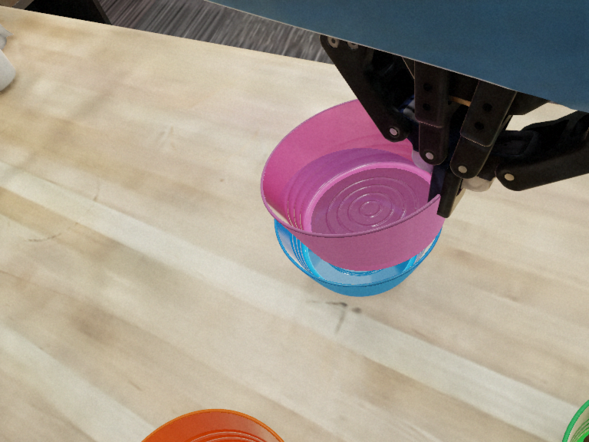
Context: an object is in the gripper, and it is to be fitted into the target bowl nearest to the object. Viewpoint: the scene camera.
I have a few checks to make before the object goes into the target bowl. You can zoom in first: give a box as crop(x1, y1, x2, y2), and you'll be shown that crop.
crop(150, 110, 470, 430)
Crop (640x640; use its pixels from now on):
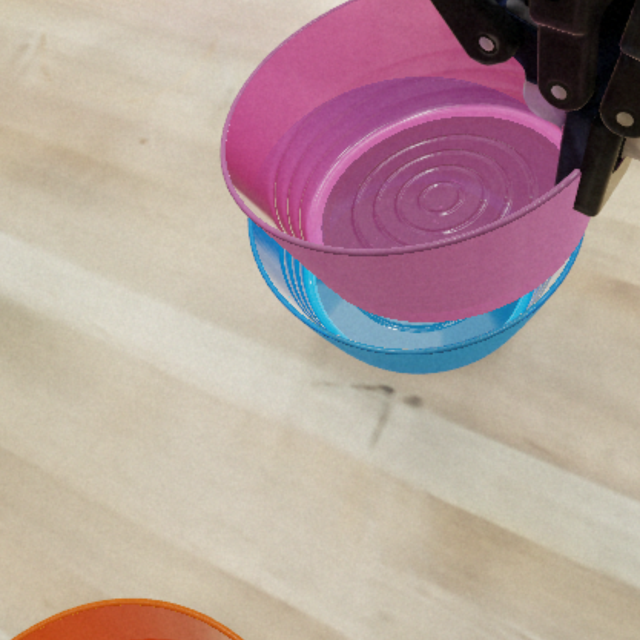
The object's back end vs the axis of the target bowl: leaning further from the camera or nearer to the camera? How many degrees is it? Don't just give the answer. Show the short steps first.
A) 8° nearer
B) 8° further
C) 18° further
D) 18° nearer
Bottom at [443, 205]
50 mm back along its center line: [408, 92]
If it were straight, that would be at [438, 105]
The difference has a component of 18.4 px further from the camera
At about 2.63 px/mm, that's 18.4 / 2.63 = 7.0 mm
Its back end leans asin(7.0 / 50) = 8° that way, so its bottom points nearer to the camera
Answer: B
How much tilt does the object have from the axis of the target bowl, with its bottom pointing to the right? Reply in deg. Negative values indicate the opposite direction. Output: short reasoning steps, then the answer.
Bottom at [443, 205]
50 mm back along its center line: [408, 92]
If it were straight, that would be at [438, 105]
The difference has a component of 29.0 px to the left
At about 3.54 px/mm, that's 29.0 / 3.54 = 8.2 mm
Its back end leans asin(8.2 / 50) = 9° that way, so its bottom points to the right
Answer: 9
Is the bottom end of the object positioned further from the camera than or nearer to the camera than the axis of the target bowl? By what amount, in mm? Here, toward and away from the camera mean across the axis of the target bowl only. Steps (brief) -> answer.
Bottom at [443, 205], target bowl at [412, 200]
Gap along the axis ≈ 13.9 mm
Pushed straight in, it lands at [444, 228]
Its miss has a component of 30.3 px nearer to the camera
Scale that way ≈ 2.37 px/mm
Offset = 30.3 / 2.37 = 12.8 mm
Answer: Nearer, 12.8 mm
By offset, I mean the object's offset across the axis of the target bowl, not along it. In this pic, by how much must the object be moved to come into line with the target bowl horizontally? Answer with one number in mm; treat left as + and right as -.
+10.3 mm
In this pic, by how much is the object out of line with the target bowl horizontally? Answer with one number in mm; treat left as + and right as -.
-10.3 mm
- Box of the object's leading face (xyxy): [308, 108, 592, 324]
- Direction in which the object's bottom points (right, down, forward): [0.33, 0.64, 0.69]
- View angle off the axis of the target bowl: 35°
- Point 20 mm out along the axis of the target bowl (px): [408, 166]
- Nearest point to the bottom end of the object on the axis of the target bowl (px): [409, 177]
